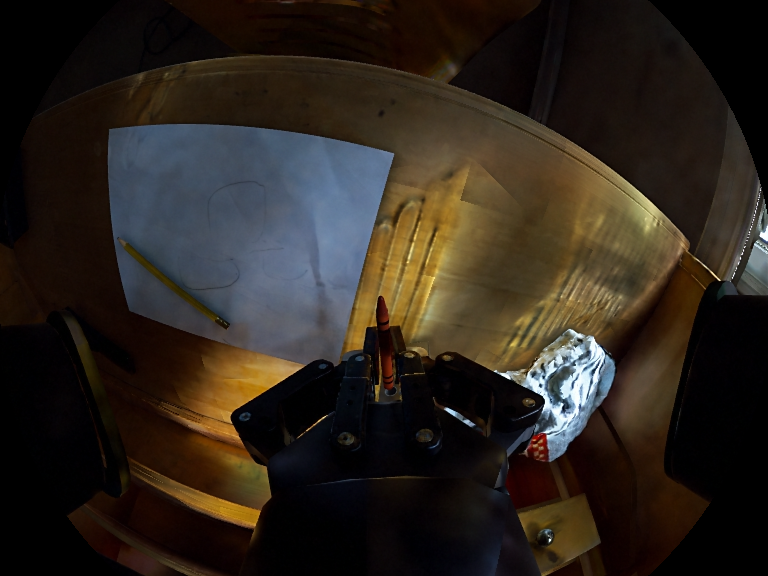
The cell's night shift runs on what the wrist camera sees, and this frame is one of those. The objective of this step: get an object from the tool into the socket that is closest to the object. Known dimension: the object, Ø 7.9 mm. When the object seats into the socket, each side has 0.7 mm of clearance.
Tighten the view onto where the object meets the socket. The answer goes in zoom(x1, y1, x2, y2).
zoom(340, 340, 440, 440)
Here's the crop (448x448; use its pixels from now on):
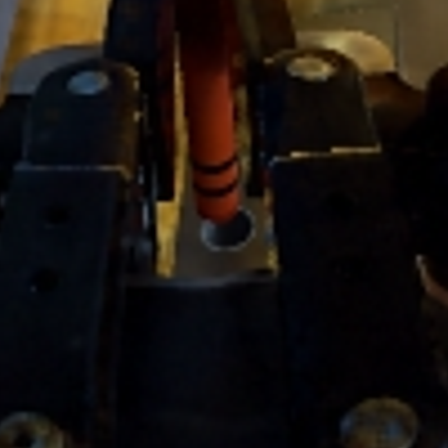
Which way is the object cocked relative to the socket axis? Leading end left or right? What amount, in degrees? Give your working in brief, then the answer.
Leading end at (217, 207)
50 mm back along its center line: (199, 4)
If it were straight, that would be at (149, 6)
The difference has a component of 47.7 px right
At about 6.66 px/mm, that's 47.7 / 6.66 = 7.2 mm
Its tail end leans asin(7.2 / 50) = 8° that way, so its leading end points left
=> Left, 8°
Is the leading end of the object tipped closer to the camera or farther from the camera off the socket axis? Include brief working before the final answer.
If it were straight, the object would be seen about 40° from end-on
It's seen about 38° from end-on
Its tail end leans 40 - 38 = 2° closer to the camera, so its leading end points farther from the camera
=> Farther
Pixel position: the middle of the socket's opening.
(228, 228)
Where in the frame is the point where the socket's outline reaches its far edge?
(222, 210)
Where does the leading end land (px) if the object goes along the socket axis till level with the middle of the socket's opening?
(227, 236)
